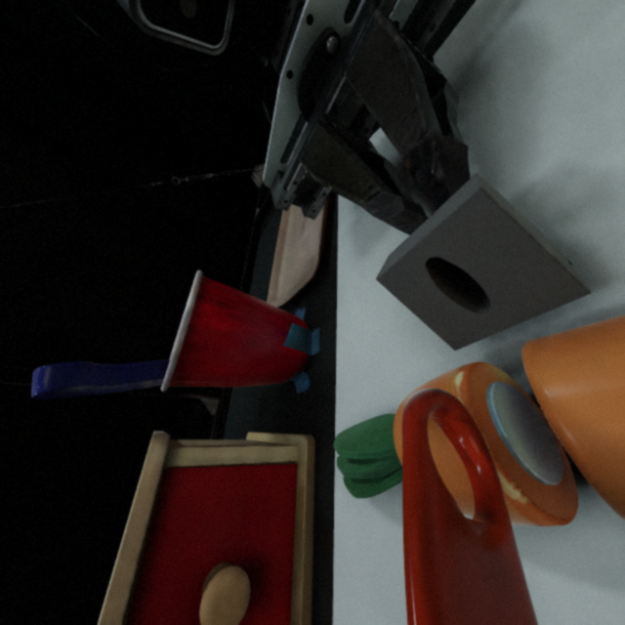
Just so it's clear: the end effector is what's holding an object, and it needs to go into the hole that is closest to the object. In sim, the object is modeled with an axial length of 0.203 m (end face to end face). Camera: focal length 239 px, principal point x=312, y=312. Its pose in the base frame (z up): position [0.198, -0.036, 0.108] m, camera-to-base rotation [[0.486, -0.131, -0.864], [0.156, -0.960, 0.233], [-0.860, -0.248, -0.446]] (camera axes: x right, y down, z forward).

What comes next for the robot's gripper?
Swing the object's back end 14 degrees left, pivoting on its leading end. Shift the object 2.8 mm right and 10.5 mm towards the camera. Then guide it straight in.
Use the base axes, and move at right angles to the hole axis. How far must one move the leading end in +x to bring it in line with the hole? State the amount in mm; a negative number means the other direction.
+7.0
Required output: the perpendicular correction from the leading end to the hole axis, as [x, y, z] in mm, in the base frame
[7.0, 6.5, 5.1]
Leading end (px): x=436, y=395
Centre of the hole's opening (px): x=457, y=286
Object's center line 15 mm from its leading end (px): x=451, y=465
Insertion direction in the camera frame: [0.45, -0.56, 0.70]
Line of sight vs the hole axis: 29 degrees
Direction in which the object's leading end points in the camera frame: [0.23, -0.56, 0.79]
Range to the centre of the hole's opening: 8.4 cm
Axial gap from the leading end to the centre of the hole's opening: 33.4 mm
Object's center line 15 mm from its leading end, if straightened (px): x=430, y=460
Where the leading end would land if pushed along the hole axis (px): x=445, y=314
